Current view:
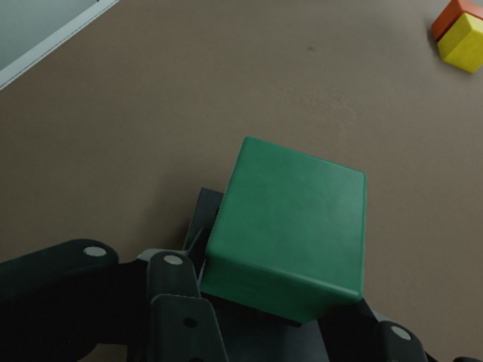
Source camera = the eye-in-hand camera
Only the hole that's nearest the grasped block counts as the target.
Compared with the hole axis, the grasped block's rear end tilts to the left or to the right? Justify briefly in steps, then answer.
Lower end at [263, 254]
30 mm back along its center line: [281, 229]
If it were straight, that would be at [289, 227]
The difference has a component of 7.6 px to the left
At about 2.39 px/mm, that's 7.6 / 2.39 = 3.2 mm
Its rear end leans asin(3.2 / 30) = 6° that way, so its lower end points to the right
Final answer: left
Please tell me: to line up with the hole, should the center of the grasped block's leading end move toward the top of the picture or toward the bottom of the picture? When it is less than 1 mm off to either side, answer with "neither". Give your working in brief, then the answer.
Lower end at [263, 254], hole at [256, 263]
Gap along the axis ≈ 10.3 mm
Pushed straight in, it lands at [256, 262]
Its miss has a component of 0.9 px toward the top of the picture
Scale that way ≈ 1.96 px/mm
Offset = 0.9 / 1.96 = 0.5 mm
Final answer: neither
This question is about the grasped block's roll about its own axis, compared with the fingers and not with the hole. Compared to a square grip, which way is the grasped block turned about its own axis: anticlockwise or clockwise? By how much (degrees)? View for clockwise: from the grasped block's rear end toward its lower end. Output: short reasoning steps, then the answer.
Across its lower end, its midline runs from [213, 238] to [313, 270]
Square in the fingers, that would run from [213, 238] to [313, 270]
So it's rolled about 0°
Final answer: 0°
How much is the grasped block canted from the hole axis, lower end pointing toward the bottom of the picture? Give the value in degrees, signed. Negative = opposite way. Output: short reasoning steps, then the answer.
Lower end at [263, 254]
30 mm back along its center line: [281, 229]
If it were straight, that would be at [289, 227]
The difference has a component of 2.8 px toward the bottom of the picture
At about 2.32 px/mm, that's 2.8 / 2.32 = 1.2 mm
Its rear end leans asin(1.2 / 30) = 2° that way, so its lower end points toward the top of the picture
Final answer: -2
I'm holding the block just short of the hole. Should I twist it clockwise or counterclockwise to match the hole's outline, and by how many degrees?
Counterclockwise, 5 degrees.
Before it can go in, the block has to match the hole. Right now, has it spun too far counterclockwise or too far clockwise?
clockwise
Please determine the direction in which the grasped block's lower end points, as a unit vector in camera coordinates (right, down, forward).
[-0.17, 0.53, 0.83]
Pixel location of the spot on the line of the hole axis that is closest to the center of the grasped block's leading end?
[263, 255]
